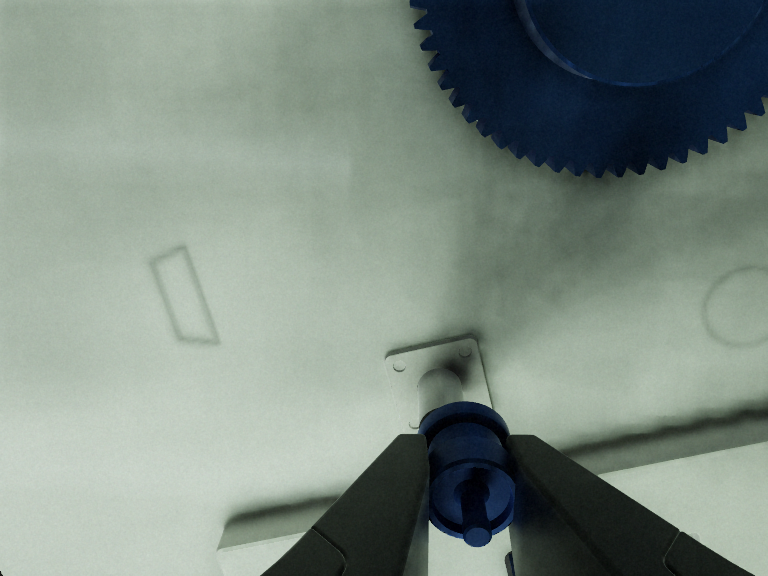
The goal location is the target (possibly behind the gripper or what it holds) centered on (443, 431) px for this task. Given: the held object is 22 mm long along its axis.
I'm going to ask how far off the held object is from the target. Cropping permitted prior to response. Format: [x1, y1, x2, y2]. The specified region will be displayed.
[290, 326, 540, 576]
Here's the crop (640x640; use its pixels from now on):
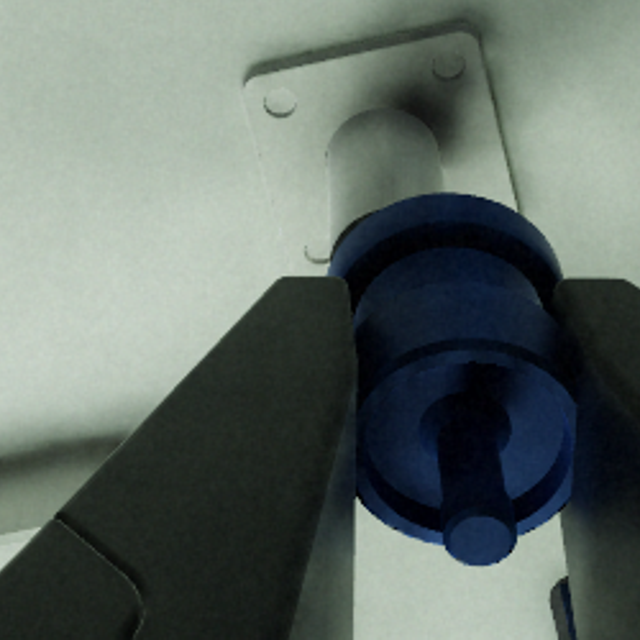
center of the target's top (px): (394, 269)
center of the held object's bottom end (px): (443, 293)
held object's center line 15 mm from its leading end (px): (464, 446)
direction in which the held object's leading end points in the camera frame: [0.02, -0.35, 0.94]
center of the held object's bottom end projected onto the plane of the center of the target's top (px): (435, 240)
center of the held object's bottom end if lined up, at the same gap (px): (399, 323)

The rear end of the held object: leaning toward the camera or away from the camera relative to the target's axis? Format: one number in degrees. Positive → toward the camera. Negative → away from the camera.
-2

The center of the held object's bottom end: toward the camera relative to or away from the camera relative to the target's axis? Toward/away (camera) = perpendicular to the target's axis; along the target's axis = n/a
toward

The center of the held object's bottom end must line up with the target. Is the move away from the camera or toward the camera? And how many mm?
2 mm away

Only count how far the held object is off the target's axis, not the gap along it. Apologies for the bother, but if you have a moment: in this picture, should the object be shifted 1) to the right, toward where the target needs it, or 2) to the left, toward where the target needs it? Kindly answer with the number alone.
2

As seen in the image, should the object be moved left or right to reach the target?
Left
